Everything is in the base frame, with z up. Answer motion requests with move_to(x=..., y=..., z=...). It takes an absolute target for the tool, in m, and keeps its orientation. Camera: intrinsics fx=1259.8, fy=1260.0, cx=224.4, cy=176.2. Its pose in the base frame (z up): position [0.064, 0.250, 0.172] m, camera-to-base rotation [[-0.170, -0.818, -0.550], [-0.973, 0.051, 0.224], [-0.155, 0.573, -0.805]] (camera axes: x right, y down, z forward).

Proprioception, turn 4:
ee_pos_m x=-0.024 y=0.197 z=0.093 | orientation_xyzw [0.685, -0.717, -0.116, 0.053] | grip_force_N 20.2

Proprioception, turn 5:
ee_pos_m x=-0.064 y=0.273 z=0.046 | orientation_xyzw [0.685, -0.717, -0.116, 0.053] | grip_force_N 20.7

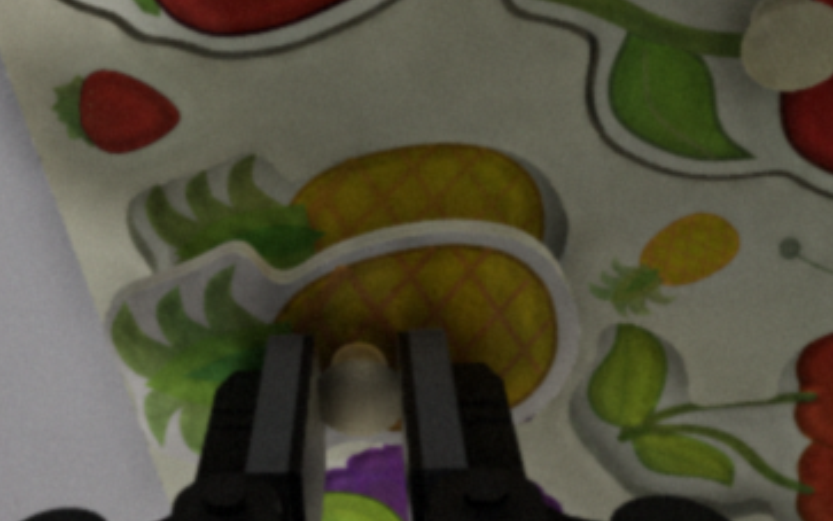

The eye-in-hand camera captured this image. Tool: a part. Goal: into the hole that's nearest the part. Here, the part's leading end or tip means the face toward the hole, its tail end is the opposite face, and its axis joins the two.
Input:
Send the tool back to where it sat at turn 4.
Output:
move_to(x=-0.024, y=0.197, z=0.093)
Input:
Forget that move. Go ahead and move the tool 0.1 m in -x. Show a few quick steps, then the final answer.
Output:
Now at x=-0.064 y=0.273 z=0.046
Move by x=-0.100 y=0.000 z=0.000
x: -0.064 - 0.100 = -0.164
y: 0.273 + 0.000 = 0.273
z: 0.046 + 0.000 = 0.046
Answer: move_to(x=-0.164, y=0.273, z=0.046)
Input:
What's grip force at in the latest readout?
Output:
20.7 N
